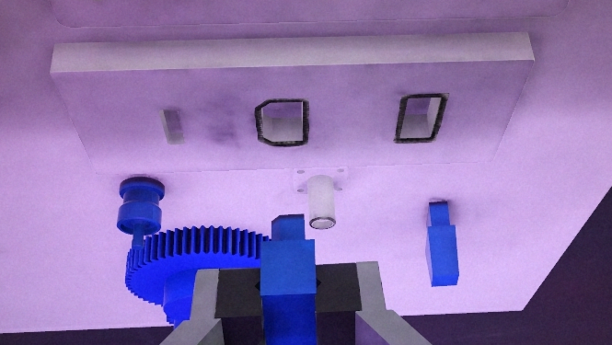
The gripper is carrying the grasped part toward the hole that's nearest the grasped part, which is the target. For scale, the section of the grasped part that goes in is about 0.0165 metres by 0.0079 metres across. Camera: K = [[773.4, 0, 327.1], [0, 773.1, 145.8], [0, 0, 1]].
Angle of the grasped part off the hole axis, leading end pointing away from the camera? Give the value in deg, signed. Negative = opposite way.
18.3
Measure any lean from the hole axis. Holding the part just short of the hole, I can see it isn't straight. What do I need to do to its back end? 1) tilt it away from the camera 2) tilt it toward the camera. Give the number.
1
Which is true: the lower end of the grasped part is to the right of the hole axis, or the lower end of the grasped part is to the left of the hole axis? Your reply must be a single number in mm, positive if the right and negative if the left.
0.7
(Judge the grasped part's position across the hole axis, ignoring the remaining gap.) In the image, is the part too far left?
No
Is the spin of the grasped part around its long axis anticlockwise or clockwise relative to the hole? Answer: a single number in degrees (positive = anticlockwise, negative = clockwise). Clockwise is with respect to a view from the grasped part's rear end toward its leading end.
0.8
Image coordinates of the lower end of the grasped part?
[288, 237]
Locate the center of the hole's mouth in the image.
[282, 123]
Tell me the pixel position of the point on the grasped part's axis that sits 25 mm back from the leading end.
[290, 321]
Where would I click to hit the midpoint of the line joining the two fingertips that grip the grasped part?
[289, 282]
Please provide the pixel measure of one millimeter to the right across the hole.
3.8
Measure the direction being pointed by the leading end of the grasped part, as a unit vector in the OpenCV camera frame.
[-0.05, -0.65, 0.76]
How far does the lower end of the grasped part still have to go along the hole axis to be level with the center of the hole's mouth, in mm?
33.0 mm
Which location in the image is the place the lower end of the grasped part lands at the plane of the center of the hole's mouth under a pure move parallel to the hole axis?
[285, 124]
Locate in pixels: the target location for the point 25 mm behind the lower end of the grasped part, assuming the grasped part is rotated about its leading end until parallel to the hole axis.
[291, 338]
